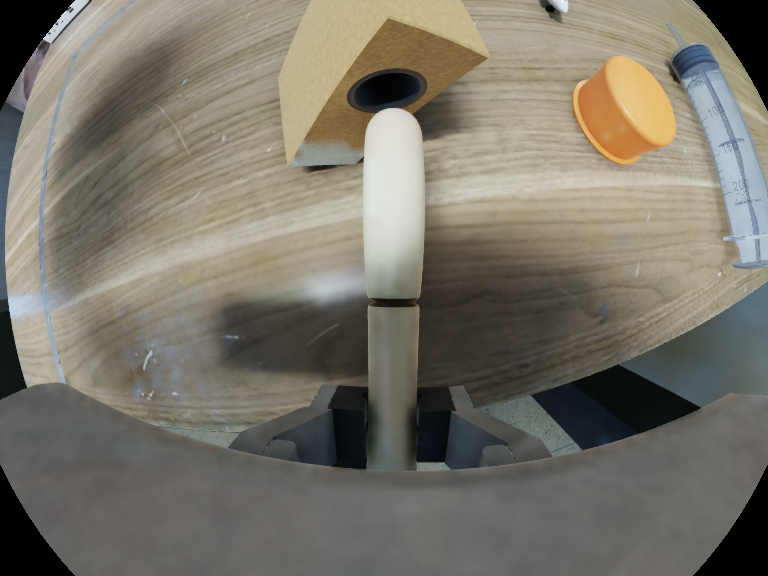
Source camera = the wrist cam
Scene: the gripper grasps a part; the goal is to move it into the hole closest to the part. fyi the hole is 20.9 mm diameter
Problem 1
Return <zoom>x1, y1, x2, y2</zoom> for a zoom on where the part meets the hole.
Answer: <zoom>290, 0, 640, 350</zoom>
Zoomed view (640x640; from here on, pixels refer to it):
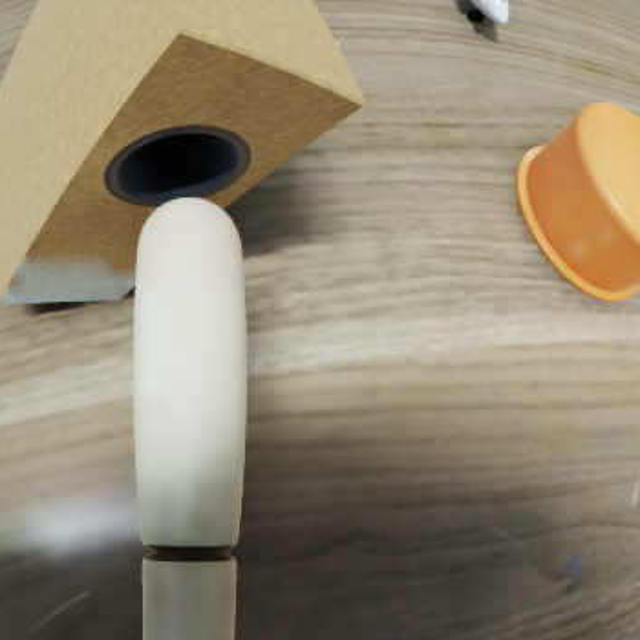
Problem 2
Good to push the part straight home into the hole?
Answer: No. Swing the part's back end 11 degrees right and 5 degrees farther from the camera, pivoting on its leading end. Then slide it straight in.
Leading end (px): [189, 206]
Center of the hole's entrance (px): [178, 169]
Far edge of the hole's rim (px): [185, 198]
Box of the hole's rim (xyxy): [116, 132, 239, 200]
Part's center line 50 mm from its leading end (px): [189, 512]
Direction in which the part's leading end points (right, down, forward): [0.01, -1.00, -0.01]
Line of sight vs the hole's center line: 57 degrees
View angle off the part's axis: 56 degrees
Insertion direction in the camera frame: [-0.20, -0.98, -0.07]
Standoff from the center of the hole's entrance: 8 mm
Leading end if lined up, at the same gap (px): [187, 205]
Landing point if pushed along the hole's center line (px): [179, 170]
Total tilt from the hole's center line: 12 degrees
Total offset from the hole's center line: 0 mm
